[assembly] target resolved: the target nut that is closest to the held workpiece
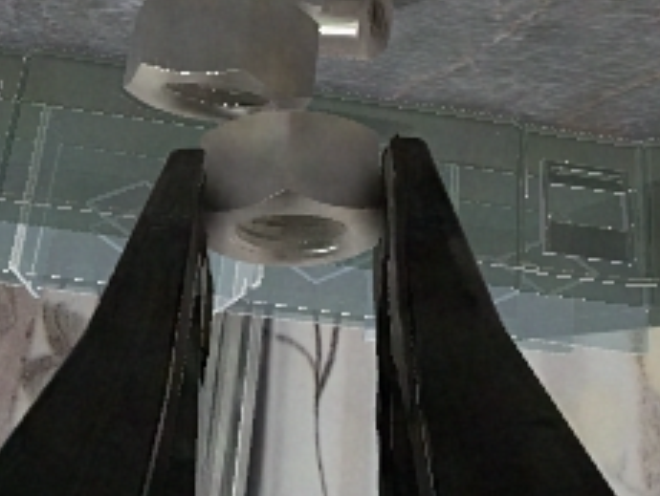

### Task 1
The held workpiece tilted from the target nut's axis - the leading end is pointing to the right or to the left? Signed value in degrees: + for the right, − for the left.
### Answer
-6
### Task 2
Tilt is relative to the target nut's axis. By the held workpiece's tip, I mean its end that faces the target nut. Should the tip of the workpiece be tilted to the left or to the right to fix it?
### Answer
The tip should be tilted to the right.
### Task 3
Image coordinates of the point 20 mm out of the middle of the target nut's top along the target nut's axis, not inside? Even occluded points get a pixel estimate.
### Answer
(192, 256)
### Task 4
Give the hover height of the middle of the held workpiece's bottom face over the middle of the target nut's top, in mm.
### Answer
4 mm
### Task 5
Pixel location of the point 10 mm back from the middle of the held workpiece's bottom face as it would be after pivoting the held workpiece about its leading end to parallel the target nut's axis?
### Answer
(282, 220)
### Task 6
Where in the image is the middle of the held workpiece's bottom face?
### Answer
(290, 145)
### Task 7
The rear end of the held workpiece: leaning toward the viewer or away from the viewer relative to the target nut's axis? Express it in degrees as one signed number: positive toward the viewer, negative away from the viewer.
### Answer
12
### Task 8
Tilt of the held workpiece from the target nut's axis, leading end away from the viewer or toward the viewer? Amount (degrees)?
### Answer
Away, 12°
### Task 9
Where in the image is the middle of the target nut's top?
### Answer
(215, 102)
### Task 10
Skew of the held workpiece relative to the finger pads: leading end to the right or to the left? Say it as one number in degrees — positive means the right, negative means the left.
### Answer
0
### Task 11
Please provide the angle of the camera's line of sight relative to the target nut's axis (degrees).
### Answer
76°
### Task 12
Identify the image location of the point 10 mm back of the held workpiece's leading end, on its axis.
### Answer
(290, 216)
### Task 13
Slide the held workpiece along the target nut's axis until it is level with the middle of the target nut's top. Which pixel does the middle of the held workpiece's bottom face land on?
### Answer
(293, 119)
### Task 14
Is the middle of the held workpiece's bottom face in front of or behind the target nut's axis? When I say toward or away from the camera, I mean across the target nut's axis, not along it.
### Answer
Behind
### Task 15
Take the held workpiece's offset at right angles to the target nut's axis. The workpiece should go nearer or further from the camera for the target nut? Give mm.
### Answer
Nearer, 4 mm.
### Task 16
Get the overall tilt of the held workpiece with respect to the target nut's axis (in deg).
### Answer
13°
